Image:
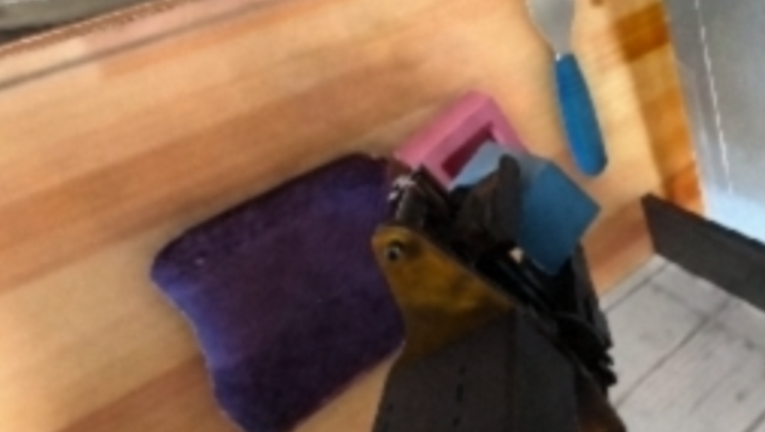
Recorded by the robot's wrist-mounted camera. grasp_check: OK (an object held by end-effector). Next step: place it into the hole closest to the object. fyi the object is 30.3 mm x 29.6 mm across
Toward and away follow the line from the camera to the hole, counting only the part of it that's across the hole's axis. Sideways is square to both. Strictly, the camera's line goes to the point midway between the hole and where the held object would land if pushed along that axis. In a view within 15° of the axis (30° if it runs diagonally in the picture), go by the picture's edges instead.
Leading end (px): (488, 184)
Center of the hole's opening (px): (483, 166)
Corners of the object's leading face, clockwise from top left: (486, 138), (530, 177), (490, 229), (444, 191)
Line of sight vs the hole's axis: 30 deg
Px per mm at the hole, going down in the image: 2.0
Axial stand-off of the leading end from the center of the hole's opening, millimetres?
Can't tell exactly from this far: probably 8 to 33 mm. A closer look would help.
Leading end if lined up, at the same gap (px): (504, 177)
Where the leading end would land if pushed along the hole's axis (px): (468, 172)
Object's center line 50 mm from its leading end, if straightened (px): (550, 222)
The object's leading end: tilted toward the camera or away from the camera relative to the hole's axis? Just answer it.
Away
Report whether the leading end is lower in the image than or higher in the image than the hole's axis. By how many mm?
Lower, 6.2 mm
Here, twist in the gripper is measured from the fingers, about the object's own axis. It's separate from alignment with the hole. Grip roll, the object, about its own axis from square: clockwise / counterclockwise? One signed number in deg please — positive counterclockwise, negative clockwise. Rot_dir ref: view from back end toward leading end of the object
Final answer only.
6
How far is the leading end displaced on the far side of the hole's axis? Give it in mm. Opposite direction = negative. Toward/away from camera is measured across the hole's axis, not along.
-5.5
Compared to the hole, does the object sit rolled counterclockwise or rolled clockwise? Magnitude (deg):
Counterclockwise, 10 deg
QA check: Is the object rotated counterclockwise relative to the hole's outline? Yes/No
Yes
